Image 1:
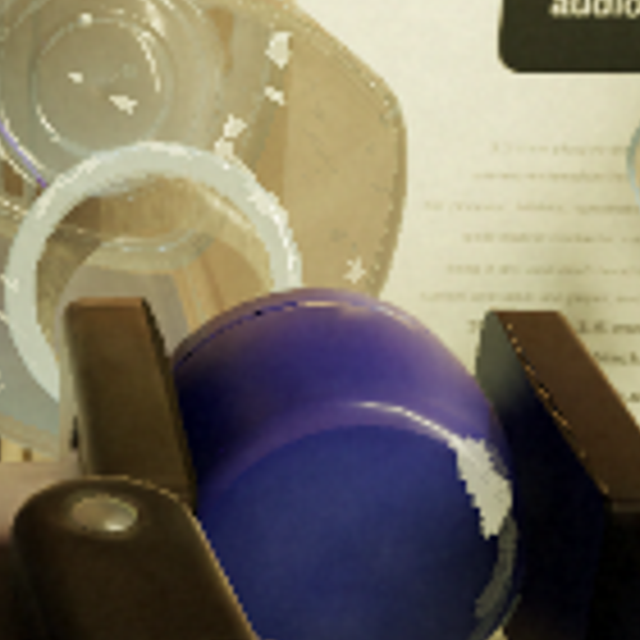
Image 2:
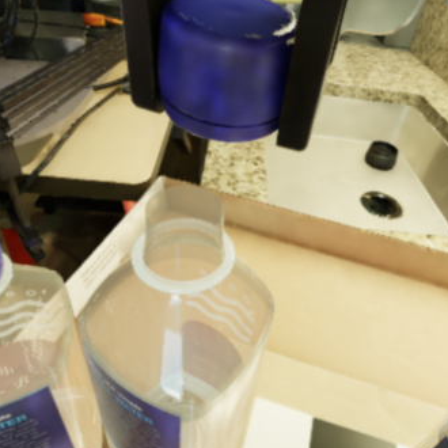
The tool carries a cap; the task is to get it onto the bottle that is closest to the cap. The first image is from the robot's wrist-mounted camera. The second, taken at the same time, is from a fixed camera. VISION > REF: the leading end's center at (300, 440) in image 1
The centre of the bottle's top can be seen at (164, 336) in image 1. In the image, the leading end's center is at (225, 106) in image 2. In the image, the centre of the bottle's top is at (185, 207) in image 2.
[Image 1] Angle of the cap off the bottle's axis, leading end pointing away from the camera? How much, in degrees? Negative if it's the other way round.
-9

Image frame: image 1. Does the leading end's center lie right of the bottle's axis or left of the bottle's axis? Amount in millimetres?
8.9 mm right
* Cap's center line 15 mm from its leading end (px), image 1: (334, 525)
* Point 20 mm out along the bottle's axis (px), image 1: (179, 394)
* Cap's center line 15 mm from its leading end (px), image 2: (231, 44)
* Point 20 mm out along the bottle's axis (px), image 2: (186, 148)
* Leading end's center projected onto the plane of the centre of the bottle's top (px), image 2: (215, 215)
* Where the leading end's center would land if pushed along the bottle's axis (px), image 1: (255, 333)
